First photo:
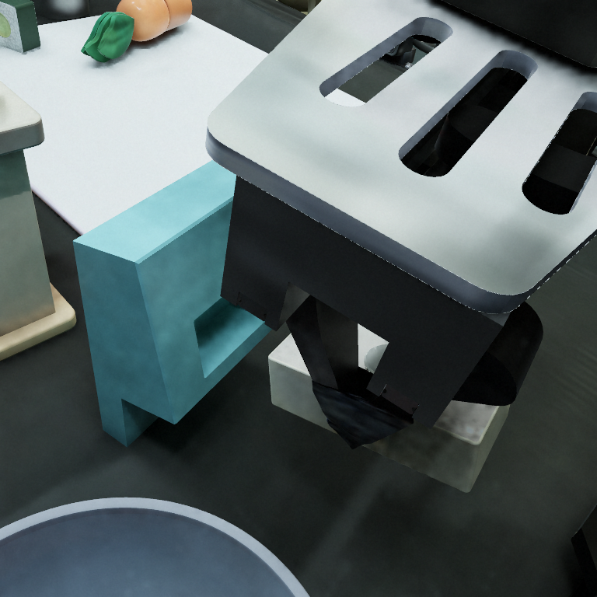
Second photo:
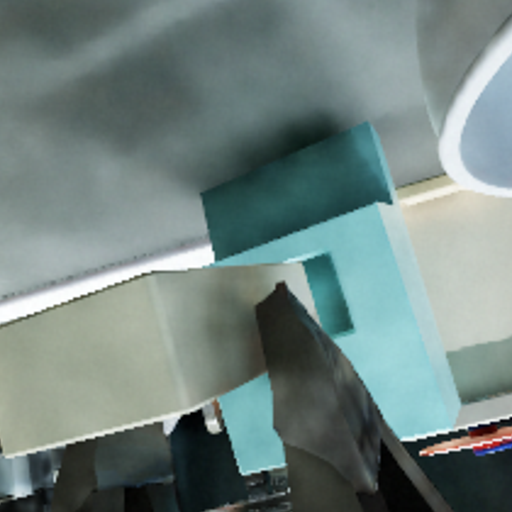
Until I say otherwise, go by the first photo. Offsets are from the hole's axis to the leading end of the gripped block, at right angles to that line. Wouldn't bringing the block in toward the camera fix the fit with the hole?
No
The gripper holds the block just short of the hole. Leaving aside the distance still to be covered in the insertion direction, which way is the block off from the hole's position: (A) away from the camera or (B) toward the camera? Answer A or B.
B
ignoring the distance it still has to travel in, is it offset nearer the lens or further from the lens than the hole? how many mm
nearer the lens, 3.5 mm
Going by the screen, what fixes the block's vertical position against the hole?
Bring it higher
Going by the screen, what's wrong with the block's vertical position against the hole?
It's low
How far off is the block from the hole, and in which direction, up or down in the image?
2.8 mm down
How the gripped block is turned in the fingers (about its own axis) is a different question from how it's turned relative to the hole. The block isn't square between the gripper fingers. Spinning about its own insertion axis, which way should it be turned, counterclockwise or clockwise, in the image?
counterclockwise
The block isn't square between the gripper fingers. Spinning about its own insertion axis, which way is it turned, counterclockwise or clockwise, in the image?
clockwise
